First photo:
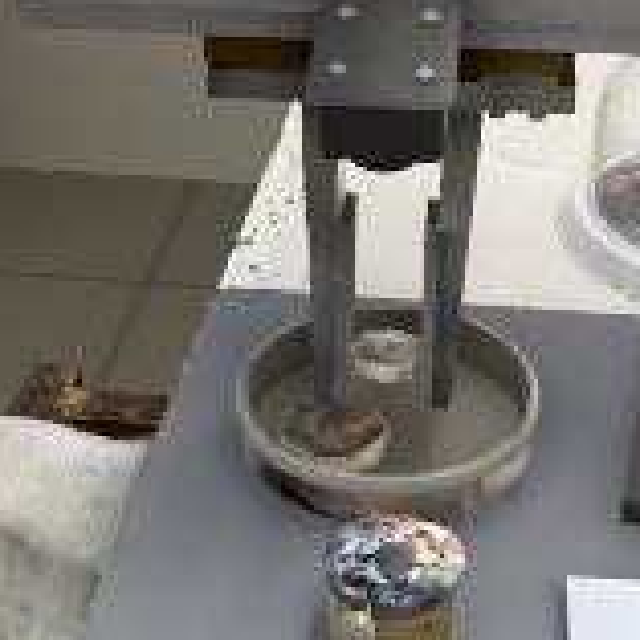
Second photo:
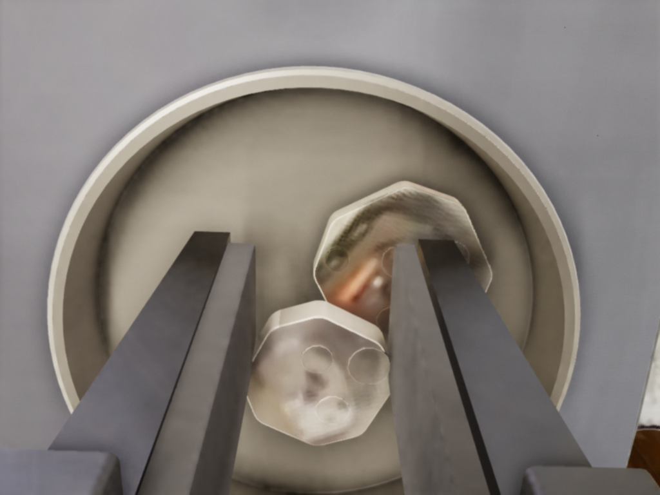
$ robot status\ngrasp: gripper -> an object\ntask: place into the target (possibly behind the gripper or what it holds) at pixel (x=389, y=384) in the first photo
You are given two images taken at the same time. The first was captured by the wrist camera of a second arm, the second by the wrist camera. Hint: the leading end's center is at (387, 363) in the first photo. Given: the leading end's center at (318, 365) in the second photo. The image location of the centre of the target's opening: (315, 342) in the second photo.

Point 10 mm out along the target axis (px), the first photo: (389, 346)
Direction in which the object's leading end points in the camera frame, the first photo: [-0.05, 0.98, 0.21]
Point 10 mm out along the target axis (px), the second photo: (314, 379)
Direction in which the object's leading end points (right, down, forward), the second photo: [0.00, -0.39, 0.92]
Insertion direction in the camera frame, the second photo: [-0.01, -0.29, 0.96]
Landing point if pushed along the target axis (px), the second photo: (318, 347)
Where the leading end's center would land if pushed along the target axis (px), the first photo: (387, 382)
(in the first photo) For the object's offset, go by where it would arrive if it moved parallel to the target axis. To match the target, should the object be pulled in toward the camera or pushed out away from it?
Pulled in
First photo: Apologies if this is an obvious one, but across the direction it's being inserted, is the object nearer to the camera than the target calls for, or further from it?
further
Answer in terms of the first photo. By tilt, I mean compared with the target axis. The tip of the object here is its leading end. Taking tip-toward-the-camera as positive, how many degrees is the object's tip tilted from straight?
6 degrees
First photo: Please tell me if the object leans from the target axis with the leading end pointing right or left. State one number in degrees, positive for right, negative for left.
-1
